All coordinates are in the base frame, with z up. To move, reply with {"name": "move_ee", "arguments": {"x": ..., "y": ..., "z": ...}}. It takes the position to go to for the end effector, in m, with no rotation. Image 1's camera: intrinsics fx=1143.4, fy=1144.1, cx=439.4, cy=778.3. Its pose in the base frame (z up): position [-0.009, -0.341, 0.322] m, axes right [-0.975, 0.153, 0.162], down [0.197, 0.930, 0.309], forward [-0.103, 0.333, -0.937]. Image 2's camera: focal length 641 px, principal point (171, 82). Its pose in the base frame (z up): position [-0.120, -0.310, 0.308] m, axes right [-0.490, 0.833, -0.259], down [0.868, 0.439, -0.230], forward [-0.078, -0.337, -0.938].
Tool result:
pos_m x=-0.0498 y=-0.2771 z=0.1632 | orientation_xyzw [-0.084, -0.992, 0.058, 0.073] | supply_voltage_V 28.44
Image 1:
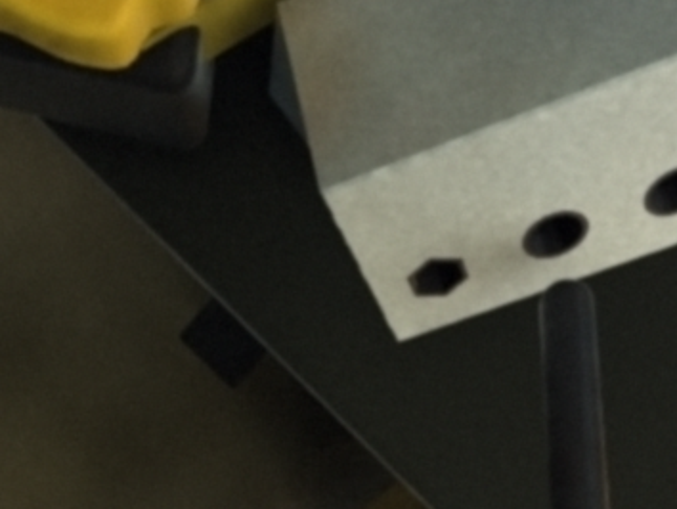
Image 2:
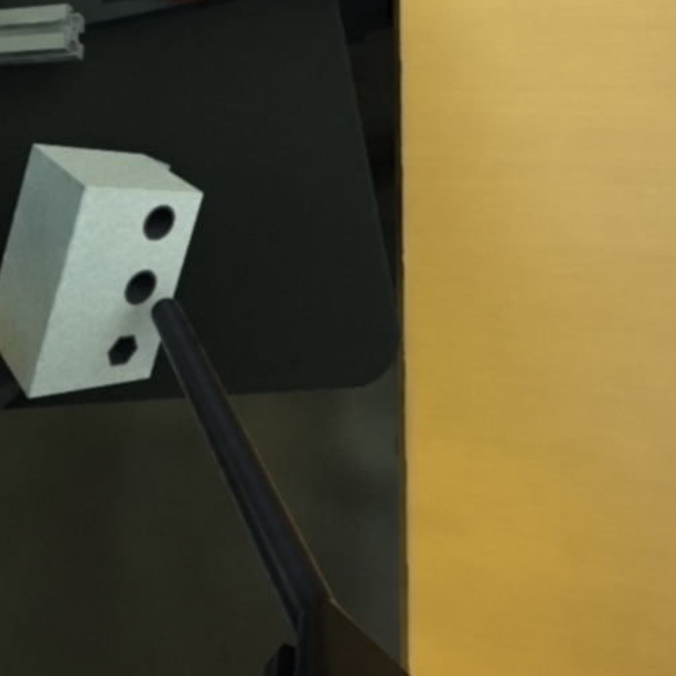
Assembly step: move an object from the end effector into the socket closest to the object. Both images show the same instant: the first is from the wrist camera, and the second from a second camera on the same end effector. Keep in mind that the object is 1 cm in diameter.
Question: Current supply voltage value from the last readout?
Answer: 28.44 V
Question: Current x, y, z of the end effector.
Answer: x=-0.0498 y=-0.2771 z=0.1632
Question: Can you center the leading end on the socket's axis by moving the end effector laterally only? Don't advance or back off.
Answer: {"name": "move_ee", "arguments": {"x": -0.0501, "y": -0.2783, "z": 0.1652}}
